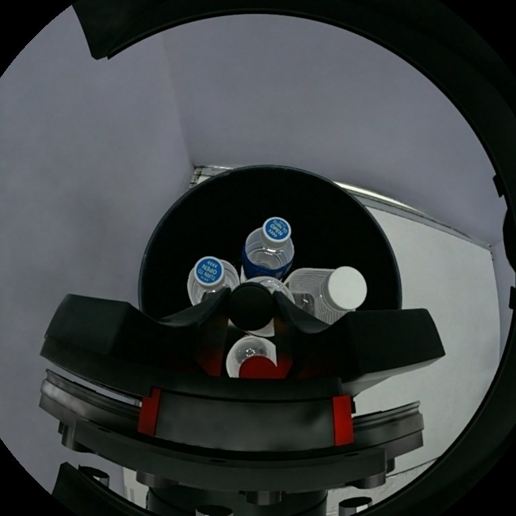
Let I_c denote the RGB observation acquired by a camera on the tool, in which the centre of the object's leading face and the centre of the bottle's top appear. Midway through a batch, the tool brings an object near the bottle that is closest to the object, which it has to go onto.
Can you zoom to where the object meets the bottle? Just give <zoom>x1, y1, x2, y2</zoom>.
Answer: <zoom>190, 240, 310, 360</zoom>
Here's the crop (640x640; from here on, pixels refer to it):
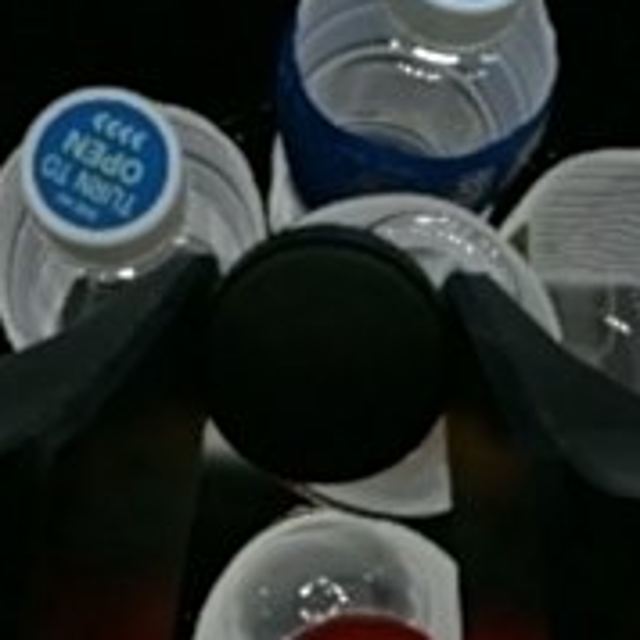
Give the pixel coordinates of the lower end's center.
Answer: [326, 343]
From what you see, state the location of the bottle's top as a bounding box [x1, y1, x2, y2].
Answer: [343, 211, 516, 380]
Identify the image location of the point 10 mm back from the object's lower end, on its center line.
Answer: [323, 364]
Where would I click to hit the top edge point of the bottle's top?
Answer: [429, 210]
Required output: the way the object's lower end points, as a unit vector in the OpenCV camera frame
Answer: [0.00, -0.04, 1.00]
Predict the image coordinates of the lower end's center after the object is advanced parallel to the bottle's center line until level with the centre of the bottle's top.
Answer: [321, 364]
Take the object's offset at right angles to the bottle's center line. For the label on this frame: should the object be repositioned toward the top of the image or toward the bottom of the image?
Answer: Top
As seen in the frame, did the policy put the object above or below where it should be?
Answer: Below
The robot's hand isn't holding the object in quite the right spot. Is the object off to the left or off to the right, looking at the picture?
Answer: It's off to the left.
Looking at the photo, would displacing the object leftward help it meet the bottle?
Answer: No
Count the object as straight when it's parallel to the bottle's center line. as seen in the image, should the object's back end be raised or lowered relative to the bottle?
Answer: it should be raised.
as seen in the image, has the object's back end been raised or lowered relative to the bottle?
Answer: it's been lowered.
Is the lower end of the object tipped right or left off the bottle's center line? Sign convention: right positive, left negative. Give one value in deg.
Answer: 3
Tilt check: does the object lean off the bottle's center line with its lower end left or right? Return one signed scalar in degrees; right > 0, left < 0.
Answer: 3
